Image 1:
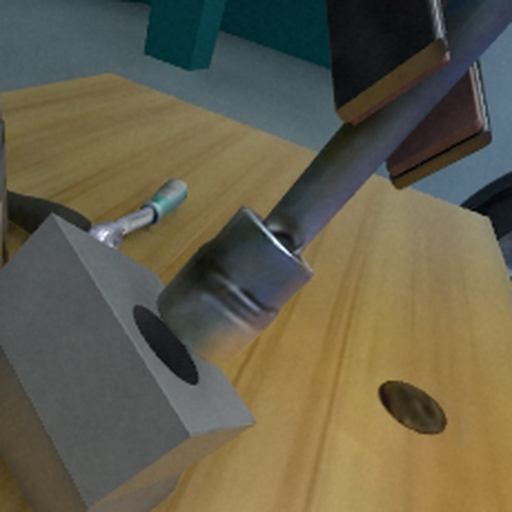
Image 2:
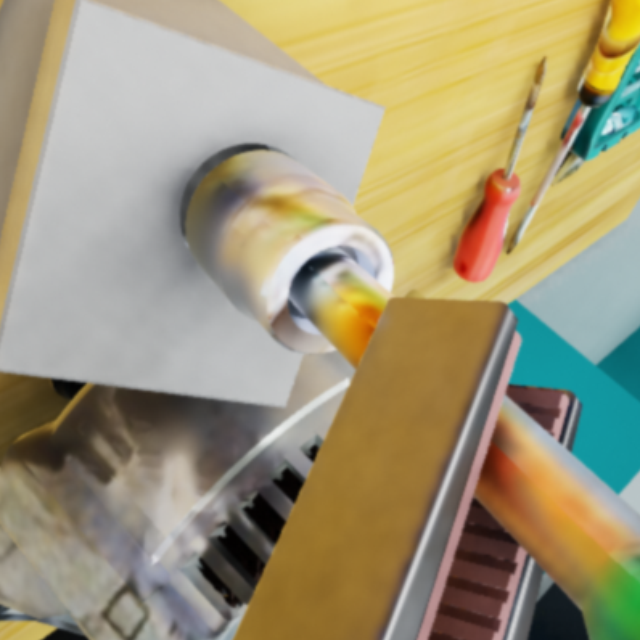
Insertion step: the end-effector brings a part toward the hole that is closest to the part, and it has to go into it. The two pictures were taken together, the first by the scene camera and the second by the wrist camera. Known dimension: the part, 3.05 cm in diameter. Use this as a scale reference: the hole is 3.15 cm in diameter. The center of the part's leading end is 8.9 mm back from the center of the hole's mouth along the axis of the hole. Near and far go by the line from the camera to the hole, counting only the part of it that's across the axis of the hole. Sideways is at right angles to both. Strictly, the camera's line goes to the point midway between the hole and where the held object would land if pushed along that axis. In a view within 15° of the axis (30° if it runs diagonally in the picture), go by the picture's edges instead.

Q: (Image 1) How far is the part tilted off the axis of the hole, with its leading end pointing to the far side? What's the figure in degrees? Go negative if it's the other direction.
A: 7

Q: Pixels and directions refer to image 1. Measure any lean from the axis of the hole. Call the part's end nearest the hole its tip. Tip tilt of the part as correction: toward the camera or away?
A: As correction, the tip should be tilted 7° toward the camera.

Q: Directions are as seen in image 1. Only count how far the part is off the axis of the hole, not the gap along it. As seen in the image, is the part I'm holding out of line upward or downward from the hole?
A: downward

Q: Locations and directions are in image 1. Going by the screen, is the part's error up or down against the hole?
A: The error is down on the screen.

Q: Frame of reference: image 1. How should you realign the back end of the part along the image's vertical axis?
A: Tilt it down

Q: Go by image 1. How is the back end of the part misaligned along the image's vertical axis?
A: Tilted up

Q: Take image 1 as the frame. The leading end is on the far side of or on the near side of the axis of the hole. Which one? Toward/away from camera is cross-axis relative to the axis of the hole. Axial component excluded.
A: far side

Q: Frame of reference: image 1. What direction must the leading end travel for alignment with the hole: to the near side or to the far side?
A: near side

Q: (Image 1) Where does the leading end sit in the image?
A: (193, 330)

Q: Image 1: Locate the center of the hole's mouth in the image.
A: (167, 344)

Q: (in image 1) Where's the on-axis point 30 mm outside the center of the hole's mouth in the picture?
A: (244, 281)

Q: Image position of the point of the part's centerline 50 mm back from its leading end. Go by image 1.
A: (320, 196)

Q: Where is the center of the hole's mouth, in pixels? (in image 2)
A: (251, 214)

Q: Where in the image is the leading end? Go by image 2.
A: (253, 218)

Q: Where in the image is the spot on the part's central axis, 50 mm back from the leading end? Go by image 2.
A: (371, 326)

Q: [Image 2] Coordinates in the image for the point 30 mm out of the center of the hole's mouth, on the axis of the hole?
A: (295, 254)

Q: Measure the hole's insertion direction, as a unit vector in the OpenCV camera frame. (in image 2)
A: [-0.44, -0.38, 0.82]

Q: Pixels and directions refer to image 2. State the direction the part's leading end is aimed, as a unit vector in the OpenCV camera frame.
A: [-0.53, -0.47, 0.71]

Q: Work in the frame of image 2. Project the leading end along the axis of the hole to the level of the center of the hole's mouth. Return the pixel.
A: (241, 207)

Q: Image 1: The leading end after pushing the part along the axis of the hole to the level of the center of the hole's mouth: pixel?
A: (171, 347)

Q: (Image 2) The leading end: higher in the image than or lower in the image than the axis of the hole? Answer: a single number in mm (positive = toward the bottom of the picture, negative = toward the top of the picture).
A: -2

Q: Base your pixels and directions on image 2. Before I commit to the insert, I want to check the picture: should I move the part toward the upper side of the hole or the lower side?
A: Move it toward the lower side in the picture.

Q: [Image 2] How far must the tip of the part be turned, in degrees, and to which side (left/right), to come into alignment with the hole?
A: 6 degrees, right

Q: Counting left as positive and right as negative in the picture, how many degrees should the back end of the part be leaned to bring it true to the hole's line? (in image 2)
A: 6°
